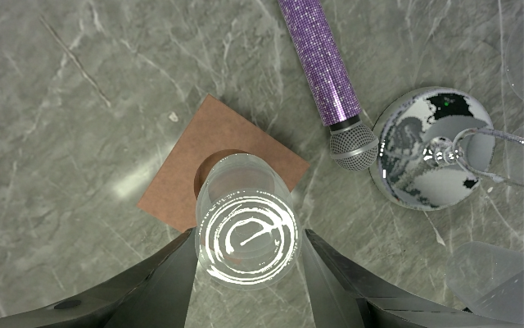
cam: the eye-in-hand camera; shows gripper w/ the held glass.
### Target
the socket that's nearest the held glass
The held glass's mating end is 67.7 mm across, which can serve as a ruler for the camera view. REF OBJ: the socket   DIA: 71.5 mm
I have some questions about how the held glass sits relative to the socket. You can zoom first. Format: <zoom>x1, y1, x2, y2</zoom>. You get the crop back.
<zoom>160, 130, 320, 290</zoom>
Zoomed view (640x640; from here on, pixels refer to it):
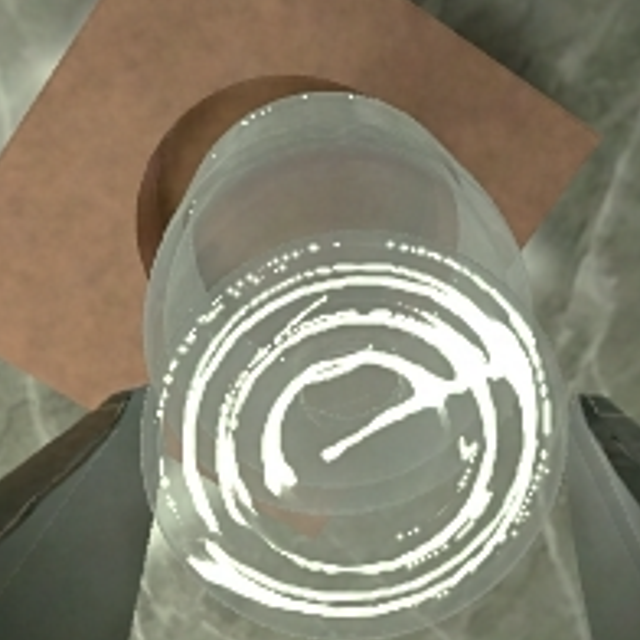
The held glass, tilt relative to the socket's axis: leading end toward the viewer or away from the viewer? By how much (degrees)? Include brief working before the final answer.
If it were straight, the held glass would be seen about 16° from end-on
It's seen about 14° from end-on
Its rear end leans 16 - 14 = 2° toward the viewer, so its leading end points away from the viewer
Final answer: 2 deg away
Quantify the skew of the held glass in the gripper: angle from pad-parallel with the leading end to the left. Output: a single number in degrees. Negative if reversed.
5
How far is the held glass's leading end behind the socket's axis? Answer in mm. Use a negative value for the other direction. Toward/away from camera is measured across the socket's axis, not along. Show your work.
Leading end at (327, 233), socket at (288, 225)
Gap along the axis ≈ 1.5 mm
Pushed straight in, it lands at (327, 231)
Its miss has a component of 4.3 px away from the viewer
Scale that way ≈ 4.09 px/mm
Offset = 4.3 / 4.09 = 1.1 mm
Final answer: 1.1
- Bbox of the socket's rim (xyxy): [135, 75, 437, 367]
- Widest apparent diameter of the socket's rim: 303 px
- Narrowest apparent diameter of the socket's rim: 292 px
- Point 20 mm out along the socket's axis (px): (285, 249)
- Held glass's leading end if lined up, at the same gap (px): (288, 226)
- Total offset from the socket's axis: 9.4 mm
